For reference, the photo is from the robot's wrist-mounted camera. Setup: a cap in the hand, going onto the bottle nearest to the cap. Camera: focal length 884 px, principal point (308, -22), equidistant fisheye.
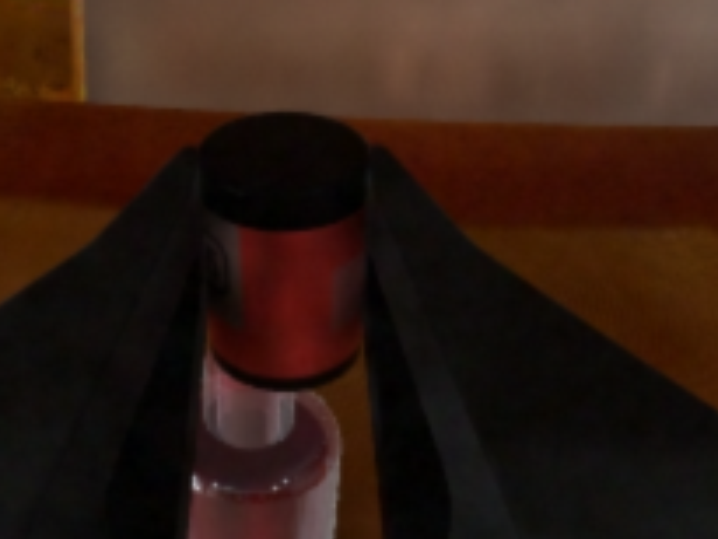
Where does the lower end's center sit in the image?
(285, 340)
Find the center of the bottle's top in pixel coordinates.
(250, 362)
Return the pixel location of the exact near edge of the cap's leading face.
(284, 392)
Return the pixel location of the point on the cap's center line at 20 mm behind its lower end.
(284, 225)
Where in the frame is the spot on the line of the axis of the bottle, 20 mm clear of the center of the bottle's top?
(254, 246)
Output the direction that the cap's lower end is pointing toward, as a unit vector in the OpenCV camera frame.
[0.00, 0.95, 0.30]
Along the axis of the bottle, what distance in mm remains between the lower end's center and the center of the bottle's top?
2.1 mm
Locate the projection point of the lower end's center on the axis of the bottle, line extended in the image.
(251, 350)
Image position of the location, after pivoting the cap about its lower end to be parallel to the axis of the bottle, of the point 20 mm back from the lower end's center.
(292, 223)
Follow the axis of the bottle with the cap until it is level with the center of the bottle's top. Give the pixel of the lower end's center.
(285, 351)
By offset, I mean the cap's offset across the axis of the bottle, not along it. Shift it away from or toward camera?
Toward
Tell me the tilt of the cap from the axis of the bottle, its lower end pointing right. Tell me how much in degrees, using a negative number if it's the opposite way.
+3.1
